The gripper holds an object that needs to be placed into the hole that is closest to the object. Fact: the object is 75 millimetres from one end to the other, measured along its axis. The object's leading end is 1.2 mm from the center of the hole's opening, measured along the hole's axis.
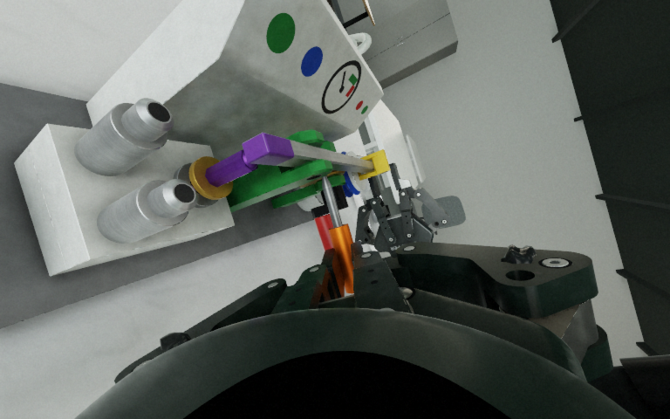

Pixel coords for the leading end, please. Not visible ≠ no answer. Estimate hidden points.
(324, 176)

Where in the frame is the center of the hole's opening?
(314, 177)

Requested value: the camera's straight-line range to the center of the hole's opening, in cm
15.0 cm

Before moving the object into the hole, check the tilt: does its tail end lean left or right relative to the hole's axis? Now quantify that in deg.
left, 1 degree

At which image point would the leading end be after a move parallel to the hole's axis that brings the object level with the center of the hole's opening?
(323, 175)

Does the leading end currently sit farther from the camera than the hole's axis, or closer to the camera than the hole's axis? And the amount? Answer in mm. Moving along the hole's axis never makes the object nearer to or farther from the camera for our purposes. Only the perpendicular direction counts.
Can't tell exactly from this view: probably between 8.0 mm closer and 9.0 mm farther. A closer look or another angle would help.

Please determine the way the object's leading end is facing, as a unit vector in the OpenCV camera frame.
[-0.27, -0.96, -0.01]

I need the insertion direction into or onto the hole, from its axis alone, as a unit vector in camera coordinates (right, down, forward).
[-0.29, -0.96, 0.00]
